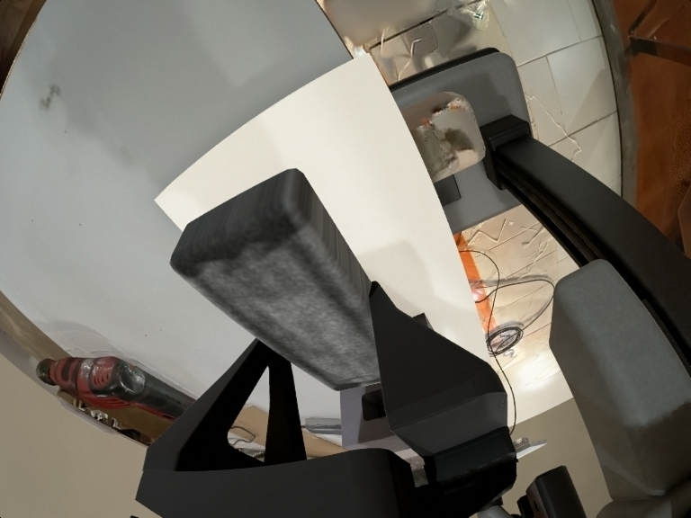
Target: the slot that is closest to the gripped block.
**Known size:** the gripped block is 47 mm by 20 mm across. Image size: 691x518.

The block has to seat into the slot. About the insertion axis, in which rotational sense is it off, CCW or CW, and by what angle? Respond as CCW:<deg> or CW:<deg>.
CW:3

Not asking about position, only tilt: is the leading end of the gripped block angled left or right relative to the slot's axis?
Left

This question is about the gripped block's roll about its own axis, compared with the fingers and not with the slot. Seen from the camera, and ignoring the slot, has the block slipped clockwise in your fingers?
Yes

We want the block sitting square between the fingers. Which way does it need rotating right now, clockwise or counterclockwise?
It needs rotating counterclockwise, by 7°.

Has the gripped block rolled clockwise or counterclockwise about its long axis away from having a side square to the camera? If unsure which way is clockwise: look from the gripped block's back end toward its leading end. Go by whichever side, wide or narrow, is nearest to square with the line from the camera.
Clockwise

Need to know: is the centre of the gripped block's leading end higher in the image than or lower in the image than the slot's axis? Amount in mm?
Higher, 3.9 mm

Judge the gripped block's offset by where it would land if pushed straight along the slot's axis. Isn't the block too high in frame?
Yes

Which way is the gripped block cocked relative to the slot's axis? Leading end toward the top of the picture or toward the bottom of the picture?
Up

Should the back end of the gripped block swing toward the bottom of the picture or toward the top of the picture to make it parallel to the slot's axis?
Up
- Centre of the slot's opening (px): x=394, y=398
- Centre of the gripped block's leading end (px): x=372, y=369
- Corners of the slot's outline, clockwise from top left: x=361, y=394, x=426, y=373, x=432, y=402, x=363, y=421
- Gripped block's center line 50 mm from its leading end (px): x=331, y=329
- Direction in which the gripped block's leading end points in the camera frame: [0.41, 0.62, 0.66]
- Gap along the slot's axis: 39.4 mm
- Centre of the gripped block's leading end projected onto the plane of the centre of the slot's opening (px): x=398, y=392
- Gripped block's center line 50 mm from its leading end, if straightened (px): x=323, y=322
